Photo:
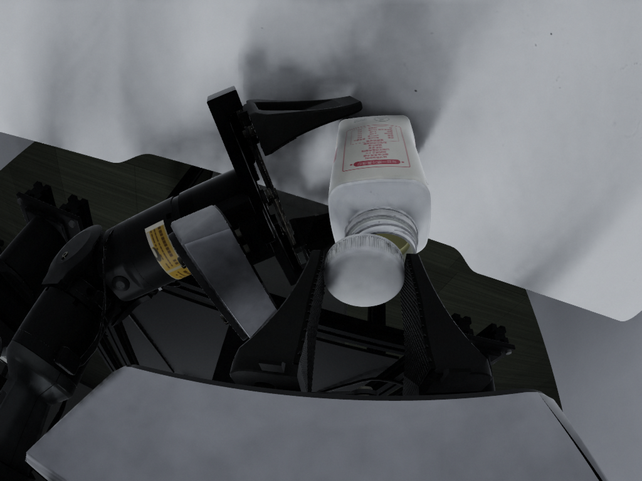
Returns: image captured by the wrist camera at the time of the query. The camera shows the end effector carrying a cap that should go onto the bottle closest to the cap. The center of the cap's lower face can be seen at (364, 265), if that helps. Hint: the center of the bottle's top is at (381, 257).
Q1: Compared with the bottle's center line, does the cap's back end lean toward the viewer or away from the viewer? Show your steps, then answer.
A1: Leading end at (364, 265)
10 mm back along its center line: (364, 279)
If it were straight, that would be at (364, 280)
The difference has a component of 1.5 px toward the viewer
At about 1.34 px/mm, that's 1.5 / 1.34 = 1.1 mm
Its back end leans asin(1.1 / 10) = 6° that way, so its leading end points away from the viewer
Final answer: toward
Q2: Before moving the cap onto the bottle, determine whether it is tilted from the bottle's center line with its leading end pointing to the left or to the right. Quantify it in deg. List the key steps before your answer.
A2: Leading end at (364, 265)
10 mm back along its center line: (364, 279)
If it were straight, that would be at (364, 280)
The difference has a component of 0.3 px to the right
At about 2.08 px/mm, that's 0.3 / 2.08 = 0.1 mm
Its back end leans asin(0.1 / 10) = 1° that way, so its leading end points to the left
Final answer: 1 degree left
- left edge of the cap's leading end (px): (325, 265)
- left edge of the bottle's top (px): (347, 257)
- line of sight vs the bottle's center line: 46 degrees
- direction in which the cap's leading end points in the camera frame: [0.11, -0.60, 0.79]
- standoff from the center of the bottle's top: 5.5 mm
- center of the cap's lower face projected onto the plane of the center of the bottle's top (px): (364, 257)
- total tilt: 6 degrees
